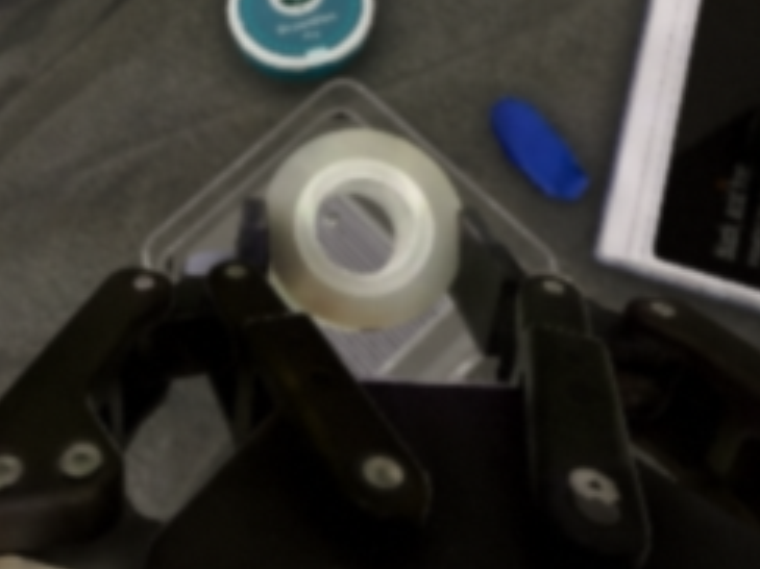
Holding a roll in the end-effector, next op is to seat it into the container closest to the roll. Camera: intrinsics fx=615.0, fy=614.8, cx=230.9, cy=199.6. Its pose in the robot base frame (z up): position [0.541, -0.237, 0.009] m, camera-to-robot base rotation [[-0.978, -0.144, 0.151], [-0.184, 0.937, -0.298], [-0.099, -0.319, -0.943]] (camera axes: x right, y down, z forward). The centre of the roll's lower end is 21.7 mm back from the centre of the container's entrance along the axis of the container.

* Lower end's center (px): (350, 236)
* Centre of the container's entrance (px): (342, 259)
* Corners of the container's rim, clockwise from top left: (138, 251), (343, 74), (563, 267), (341, 488)
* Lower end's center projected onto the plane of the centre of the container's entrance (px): (344, 254)
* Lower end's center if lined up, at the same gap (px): (347, 242)

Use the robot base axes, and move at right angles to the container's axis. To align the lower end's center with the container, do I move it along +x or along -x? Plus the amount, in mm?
0 mm

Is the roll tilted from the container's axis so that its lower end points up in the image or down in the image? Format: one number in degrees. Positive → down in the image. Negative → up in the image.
-6

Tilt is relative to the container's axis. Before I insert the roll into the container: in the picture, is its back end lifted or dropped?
Dropped

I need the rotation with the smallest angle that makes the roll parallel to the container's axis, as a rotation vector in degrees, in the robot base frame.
[5, 6, 0]

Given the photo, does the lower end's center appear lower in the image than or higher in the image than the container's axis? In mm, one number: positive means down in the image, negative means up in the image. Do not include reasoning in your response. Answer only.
-2

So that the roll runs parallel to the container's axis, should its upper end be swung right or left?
Left

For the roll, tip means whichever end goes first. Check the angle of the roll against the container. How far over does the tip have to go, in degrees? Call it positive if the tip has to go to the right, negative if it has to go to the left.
+5°

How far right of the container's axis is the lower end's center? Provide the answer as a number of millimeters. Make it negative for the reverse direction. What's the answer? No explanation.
+1

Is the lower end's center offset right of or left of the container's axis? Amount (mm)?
Right, 1 mm
